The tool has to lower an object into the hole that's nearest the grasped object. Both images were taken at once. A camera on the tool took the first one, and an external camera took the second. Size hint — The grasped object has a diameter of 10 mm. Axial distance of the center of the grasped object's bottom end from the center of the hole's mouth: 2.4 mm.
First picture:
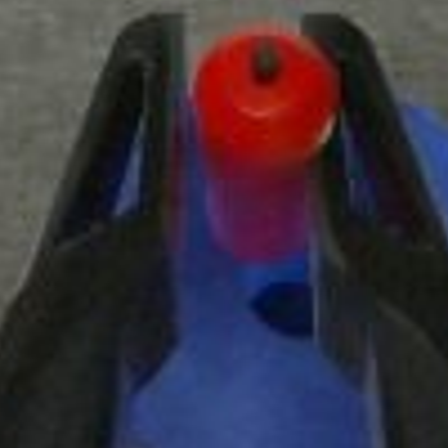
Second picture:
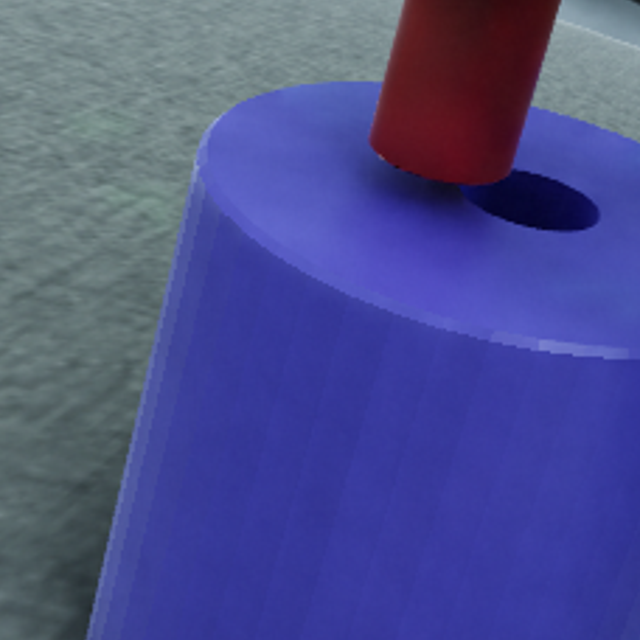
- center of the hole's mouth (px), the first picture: (302, 283)
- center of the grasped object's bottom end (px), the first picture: (262, 215)
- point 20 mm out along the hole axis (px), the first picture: (314, 236)
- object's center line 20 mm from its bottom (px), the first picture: (263, 154)
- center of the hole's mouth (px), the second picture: (531, 198)
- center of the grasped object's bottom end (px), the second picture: (440, 156)
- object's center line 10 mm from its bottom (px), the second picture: (474, 34)
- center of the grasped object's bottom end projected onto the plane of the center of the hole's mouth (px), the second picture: (432, 184)
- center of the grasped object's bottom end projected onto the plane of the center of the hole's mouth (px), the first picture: (261, 221)
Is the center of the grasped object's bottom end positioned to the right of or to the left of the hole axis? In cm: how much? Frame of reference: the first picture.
0.41 cm left
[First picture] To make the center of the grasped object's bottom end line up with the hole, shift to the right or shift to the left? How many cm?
0.41 cm right
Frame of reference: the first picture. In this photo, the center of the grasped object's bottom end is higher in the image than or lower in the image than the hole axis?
higher
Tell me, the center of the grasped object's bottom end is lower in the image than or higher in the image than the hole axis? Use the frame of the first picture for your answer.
higher
